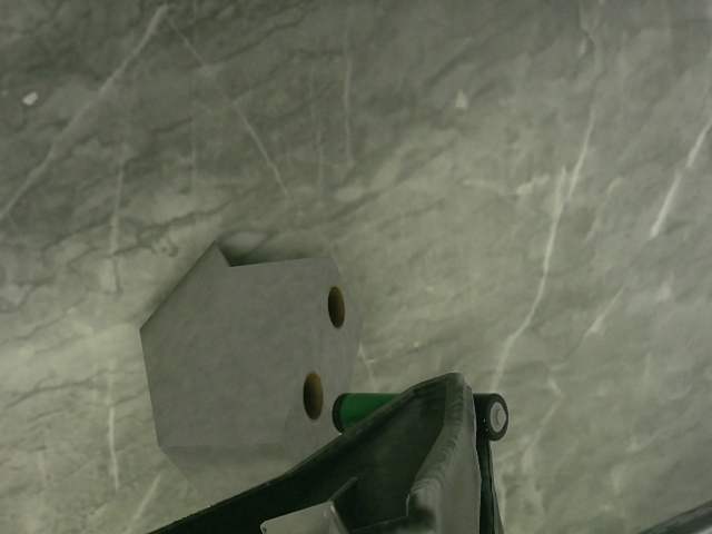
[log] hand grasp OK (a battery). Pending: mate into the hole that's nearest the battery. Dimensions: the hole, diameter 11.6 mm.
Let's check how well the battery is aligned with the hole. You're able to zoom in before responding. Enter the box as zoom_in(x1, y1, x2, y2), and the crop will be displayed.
zoom_in(260, 330, 420, 490)
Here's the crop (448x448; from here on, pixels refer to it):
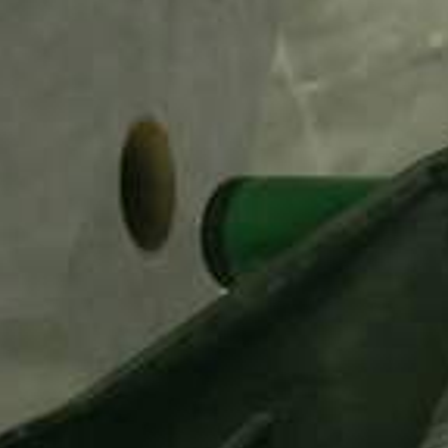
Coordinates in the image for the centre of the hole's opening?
[148, 186]
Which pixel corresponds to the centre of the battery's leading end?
[232, 233]
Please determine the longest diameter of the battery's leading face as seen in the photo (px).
118
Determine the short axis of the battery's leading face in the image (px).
75
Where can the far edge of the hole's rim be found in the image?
[174, 185]
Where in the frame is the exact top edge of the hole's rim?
[145, 120]
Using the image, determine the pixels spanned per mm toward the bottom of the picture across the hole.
11.3
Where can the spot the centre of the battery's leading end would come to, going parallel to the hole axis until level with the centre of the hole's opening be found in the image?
[139, 237]
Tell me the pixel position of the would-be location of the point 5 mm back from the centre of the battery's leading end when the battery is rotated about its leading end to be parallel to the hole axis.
[285, 231]
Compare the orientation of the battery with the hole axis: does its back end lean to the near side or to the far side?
near side
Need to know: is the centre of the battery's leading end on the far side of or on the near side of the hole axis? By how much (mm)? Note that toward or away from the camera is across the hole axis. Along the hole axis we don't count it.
2.2 mm to the near side
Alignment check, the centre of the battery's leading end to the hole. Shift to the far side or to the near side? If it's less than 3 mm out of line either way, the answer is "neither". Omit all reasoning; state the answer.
neither
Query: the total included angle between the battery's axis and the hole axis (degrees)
17.7
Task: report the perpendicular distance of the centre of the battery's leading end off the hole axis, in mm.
5.0
